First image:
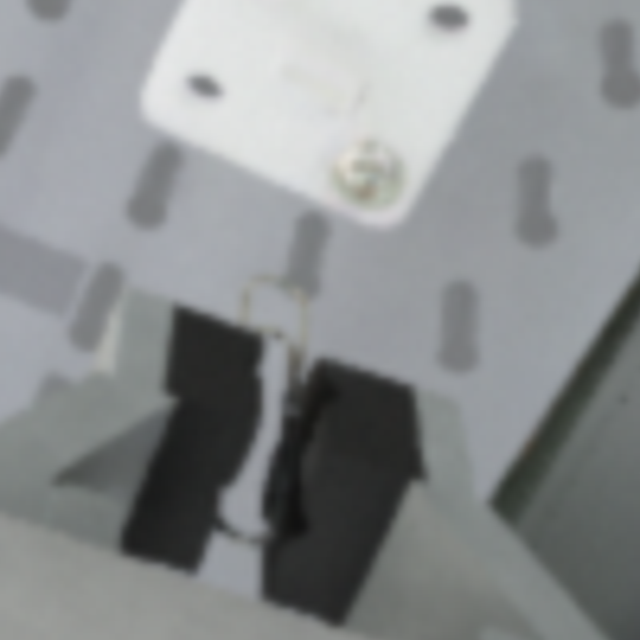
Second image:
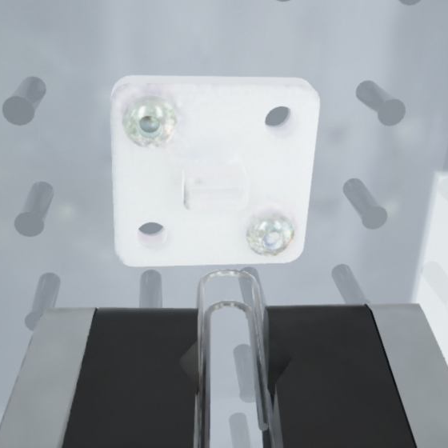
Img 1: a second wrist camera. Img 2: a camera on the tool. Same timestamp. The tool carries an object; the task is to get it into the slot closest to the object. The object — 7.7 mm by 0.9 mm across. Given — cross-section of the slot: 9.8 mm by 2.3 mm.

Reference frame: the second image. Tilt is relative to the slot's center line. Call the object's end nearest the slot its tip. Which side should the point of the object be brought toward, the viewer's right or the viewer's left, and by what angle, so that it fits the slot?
The viewer's left, 4°
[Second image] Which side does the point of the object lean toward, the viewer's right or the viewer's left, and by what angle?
The viewer's right, 4°
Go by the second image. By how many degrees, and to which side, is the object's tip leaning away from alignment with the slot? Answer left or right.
4 degrees, right
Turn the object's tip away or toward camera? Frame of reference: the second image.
toward
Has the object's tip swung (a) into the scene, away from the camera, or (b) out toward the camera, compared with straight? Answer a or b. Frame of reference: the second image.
a
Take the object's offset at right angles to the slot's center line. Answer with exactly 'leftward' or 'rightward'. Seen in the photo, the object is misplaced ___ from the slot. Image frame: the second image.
leftward
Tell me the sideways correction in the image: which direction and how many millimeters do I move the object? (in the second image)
Right, 0.9 mm
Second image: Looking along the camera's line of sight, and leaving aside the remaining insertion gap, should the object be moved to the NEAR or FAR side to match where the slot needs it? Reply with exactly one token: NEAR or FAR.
FAR
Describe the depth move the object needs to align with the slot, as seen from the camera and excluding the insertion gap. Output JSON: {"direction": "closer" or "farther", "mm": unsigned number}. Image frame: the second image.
{"direction": "farther", "mm": 6.1}
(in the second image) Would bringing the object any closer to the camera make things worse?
Yes
